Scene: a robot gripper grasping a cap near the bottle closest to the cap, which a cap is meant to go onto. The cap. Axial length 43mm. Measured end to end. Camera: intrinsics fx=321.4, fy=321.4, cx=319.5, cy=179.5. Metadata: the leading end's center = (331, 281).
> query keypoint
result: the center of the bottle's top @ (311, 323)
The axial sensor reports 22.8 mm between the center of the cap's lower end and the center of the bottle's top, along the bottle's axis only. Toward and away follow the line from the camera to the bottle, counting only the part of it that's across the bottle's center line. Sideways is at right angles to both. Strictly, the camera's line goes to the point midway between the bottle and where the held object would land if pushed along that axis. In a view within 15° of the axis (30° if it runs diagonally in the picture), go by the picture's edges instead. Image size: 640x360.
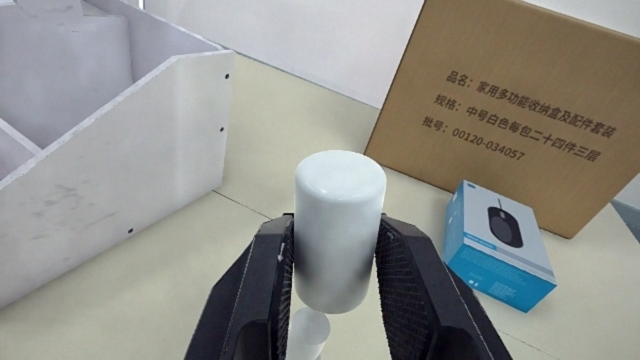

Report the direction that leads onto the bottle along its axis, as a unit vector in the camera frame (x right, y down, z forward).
[-0.26, 0.79, 0.56]
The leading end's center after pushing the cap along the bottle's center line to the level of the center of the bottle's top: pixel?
(313, 320)
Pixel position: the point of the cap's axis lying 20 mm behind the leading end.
(335, 235)
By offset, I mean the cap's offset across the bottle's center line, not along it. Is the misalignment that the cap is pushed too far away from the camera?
Yes
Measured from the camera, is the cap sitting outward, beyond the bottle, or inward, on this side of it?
Outward
